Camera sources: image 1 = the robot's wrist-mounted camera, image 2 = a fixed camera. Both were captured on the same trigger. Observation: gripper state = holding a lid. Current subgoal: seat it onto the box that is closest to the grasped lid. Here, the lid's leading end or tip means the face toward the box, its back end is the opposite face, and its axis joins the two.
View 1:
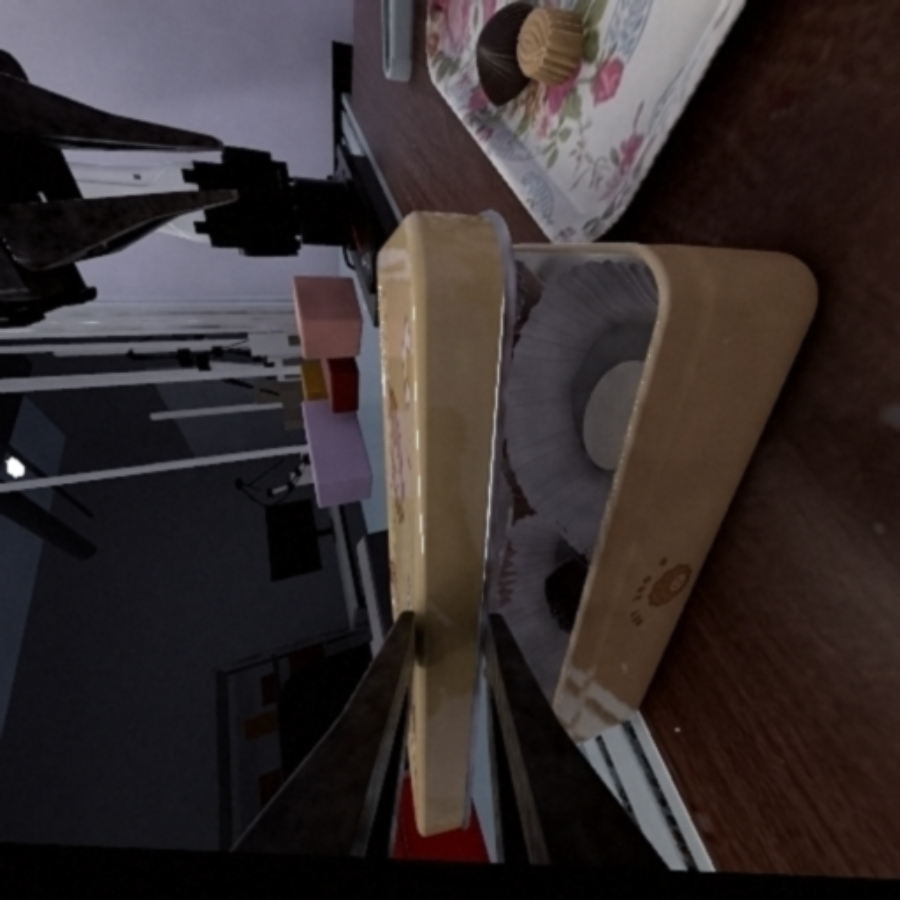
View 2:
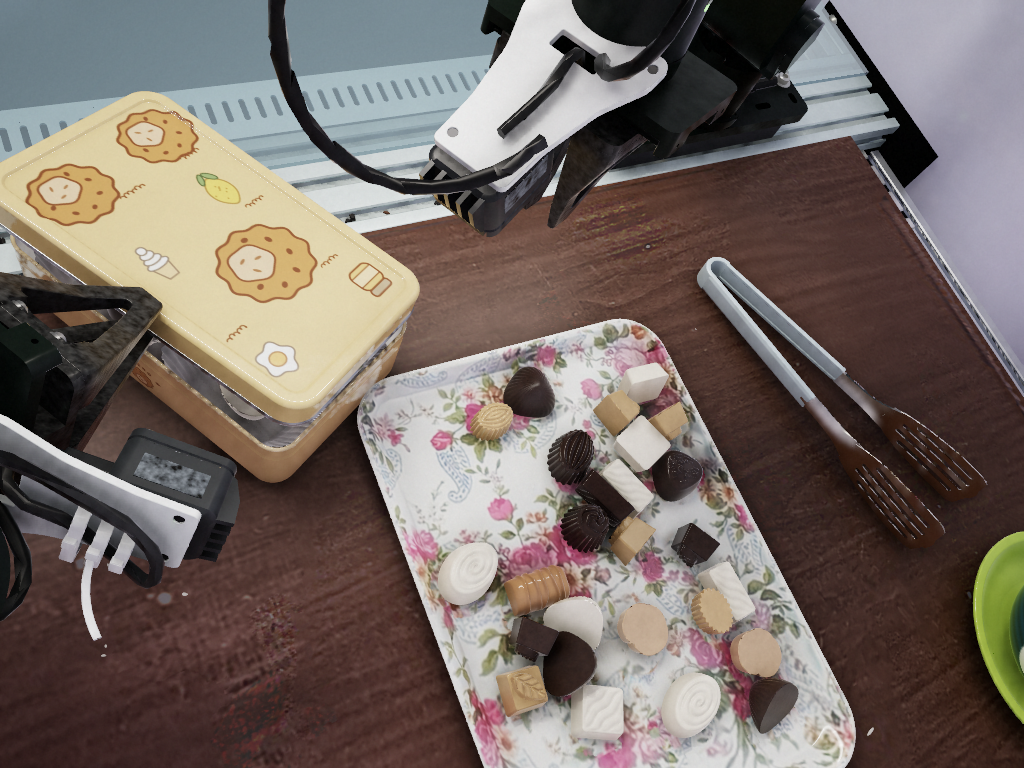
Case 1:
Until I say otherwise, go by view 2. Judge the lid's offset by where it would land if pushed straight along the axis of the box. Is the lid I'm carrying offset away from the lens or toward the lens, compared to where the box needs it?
It's offset away from the lens.
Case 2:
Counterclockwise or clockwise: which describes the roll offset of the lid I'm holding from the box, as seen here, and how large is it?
Counterclockwise, 4°.
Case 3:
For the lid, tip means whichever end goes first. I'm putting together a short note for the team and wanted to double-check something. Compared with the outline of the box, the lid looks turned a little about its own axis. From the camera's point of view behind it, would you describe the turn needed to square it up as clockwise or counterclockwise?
Clockwise
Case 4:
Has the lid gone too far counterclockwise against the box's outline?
Yes
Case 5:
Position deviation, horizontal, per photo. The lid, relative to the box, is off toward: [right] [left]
Left
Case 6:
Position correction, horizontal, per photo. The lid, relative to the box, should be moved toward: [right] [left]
Right
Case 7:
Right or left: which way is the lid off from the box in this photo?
It's off to the left.
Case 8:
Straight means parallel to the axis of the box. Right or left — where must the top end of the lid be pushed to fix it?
It must be pushed to the left.
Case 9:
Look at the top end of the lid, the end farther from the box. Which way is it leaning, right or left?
Right
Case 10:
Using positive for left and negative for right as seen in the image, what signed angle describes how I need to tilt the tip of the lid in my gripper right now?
-7°
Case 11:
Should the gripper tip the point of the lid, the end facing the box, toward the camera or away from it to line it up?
Away from it
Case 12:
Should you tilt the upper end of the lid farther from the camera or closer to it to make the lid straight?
closer
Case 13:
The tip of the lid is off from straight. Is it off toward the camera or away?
toward
